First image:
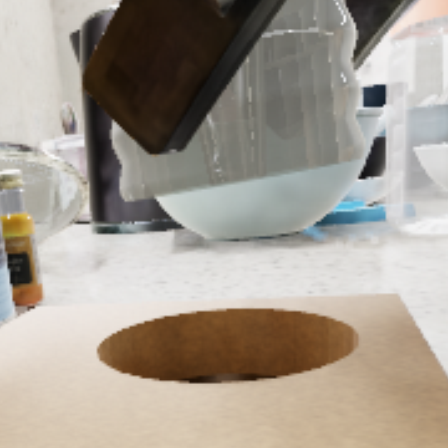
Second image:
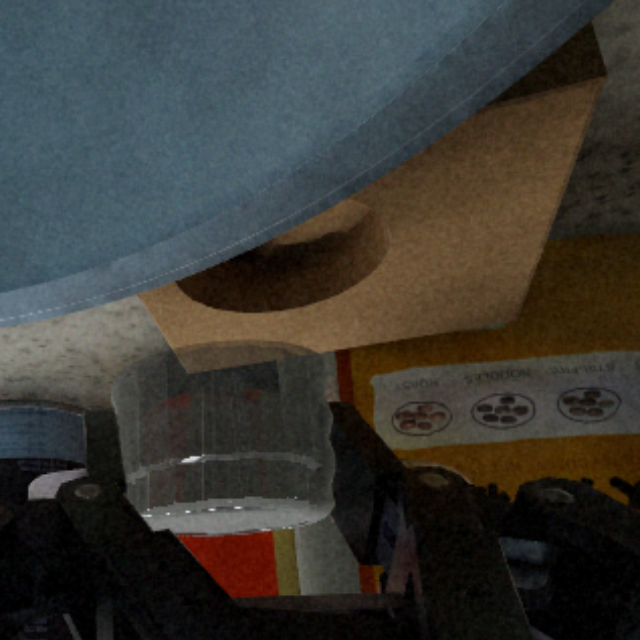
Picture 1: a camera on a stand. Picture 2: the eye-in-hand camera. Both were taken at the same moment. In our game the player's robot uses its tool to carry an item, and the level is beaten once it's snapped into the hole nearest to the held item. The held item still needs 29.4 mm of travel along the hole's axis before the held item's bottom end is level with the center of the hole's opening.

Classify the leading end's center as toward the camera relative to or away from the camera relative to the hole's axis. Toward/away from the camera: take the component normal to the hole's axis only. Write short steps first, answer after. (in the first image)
The first image: leading end at (237, 182), hole at (223, 338)
The second image: leading end at (216, 378), hole at (277, 261)
Let g be the gap along the axis, d the offset away from the first image's camera, and s the offset to the right in the first image
s ≈ 4.5 mm
In the first image it looks 32.6 mm out along the axis: 0.96 g + 0.27 d - 0.01 s = 32.6
In the second image it looks -16.7 mm across the axis (right is positive): -0.98 d - 0.2 s = -16.7
Solving: g = 29.5 mm, d = 16.1 mm
=> Away
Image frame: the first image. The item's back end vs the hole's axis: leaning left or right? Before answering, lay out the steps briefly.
Leading end at (237, 182)
10 mm back along its center line: (231, 132)
If it were straight, that would be at (235, 131)
The difference has a component of 4.1 px left
At about 5.01 px/mm, that's 4.1 / 5.01 = 0.8 mm
Its back end leans asin(0.8 / 10) = 5° that way, so its leading end points right
=> Left
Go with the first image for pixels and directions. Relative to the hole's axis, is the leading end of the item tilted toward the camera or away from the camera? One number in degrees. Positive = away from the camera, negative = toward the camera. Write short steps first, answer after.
If it were straight, the item would be seen about 88° from end-on
It's seen about 89° from end-on
Its back end leans 89 - 88 = 1° away from the camera, so its leading end points toward the camera
=> -1
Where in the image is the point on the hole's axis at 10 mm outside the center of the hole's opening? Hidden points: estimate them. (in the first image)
(220, 289)
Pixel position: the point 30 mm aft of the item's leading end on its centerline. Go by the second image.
(225, 503)
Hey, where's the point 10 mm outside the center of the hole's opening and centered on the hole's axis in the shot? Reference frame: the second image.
(281, 297)
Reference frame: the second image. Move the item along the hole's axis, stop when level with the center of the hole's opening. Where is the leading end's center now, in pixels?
(209, 270)
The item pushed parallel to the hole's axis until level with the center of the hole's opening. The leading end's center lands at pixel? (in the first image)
(243, 317)
